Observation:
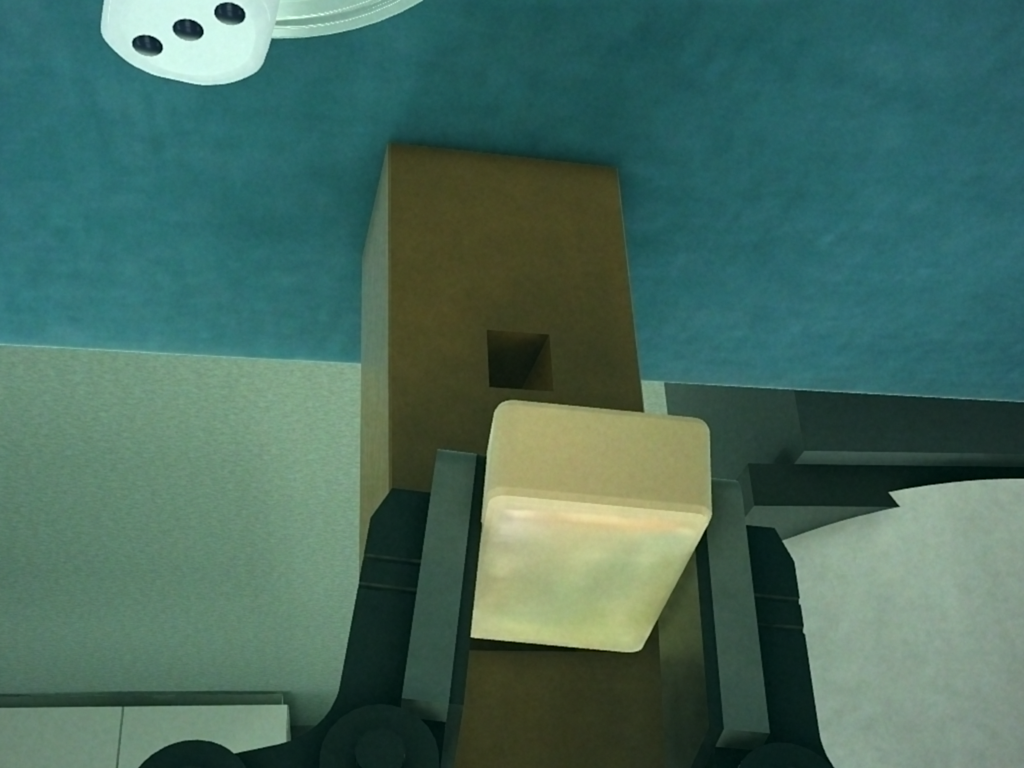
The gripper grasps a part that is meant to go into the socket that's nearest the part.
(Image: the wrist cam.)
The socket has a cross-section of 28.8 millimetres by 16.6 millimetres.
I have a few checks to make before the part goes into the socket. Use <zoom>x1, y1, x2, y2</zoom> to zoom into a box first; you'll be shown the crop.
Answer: <zoom>270, 348, 690, 768</zoom>
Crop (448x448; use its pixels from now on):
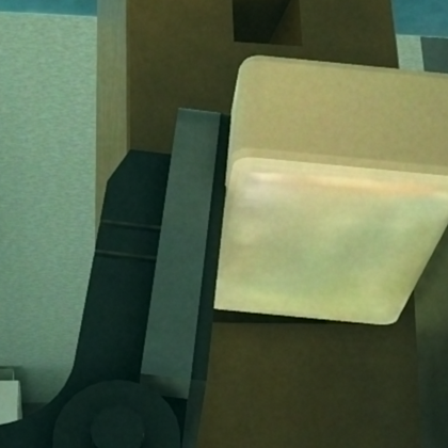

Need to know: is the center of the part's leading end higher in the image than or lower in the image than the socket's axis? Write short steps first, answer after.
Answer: Leading end at x=299, y=274, socket at x=281, y=270
Gap along the axis ≈ 19.8 mm
Pushed straight in, it lands at x=265, y=315
Its miss has a component of 46.5 px down in the image
Scale that way ≈ 6.44 px/mm
Offset = 46.5 / 6.44 = 7.2 mm
Final answer: lower

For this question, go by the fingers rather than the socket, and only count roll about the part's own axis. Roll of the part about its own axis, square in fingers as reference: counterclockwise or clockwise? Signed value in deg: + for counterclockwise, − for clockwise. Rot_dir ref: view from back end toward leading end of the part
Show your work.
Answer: Across its leading end, its midline runs from x=207, y=263 to x=391, y=284
Square in the fingers, that would run from x=207, y=264 to x=391, y=283
So it's rolled about 0°
Final answer: 0

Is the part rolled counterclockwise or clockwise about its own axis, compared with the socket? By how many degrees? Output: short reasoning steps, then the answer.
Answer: Across its leading end, its midline runs from x=207, y=263 to x=391, y=284
Matched to the socket, that would run from x=207, y=275 to x=390, y=272
So it's rolled about 8° clockwise
Final answer: 8° clockwise

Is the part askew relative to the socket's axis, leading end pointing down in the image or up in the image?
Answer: down

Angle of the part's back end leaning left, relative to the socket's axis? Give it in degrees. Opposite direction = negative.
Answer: 7

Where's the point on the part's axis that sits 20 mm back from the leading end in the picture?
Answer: x=320, y=206

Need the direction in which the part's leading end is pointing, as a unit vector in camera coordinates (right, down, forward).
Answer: [-0.10, 0.57, 0.82]

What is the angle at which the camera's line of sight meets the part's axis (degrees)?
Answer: 26

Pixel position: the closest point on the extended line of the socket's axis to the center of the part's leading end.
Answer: x=316, y=225

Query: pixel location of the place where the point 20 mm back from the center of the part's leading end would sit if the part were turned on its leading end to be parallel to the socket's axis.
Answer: x=341, y=223

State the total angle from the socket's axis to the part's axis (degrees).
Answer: 9
